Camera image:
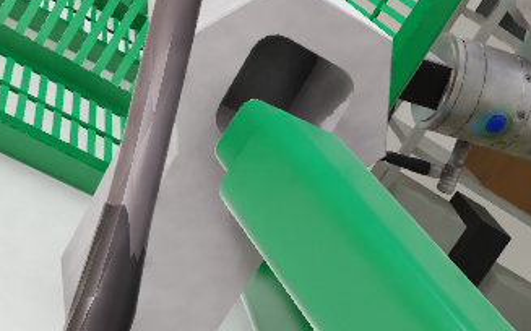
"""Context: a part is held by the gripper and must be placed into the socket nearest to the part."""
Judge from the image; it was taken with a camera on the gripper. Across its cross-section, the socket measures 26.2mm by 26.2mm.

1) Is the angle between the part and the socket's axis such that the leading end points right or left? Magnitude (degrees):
12° left

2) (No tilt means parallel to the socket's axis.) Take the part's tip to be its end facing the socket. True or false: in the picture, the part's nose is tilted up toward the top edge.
True

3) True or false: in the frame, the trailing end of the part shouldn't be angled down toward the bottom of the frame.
True

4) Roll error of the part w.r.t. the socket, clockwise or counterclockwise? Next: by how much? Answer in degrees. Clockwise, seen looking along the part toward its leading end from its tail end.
1° clockwise

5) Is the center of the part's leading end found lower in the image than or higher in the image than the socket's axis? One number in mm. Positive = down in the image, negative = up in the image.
+5

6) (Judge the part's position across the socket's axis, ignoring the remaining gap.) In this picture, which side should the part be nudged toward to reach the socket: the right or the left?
It should be nudged toward the right.

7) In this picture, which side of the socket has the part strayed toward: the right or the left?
It has strayed toward the left.

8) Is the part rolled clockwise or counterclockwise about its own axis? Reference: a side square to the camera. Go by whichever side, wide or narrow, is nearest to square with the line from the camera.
counterclockwise
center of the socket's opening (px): x=285, y=103
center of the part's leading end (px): x=255, y=136
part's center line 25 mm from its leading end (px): x=305, y=197
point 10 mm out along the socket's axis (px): x=296, y=117
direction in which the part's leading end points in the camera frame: [-0.49, -0.55, 0.68]
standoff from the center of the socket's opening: 6 mm
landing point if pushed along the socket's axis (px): x=250, y=127
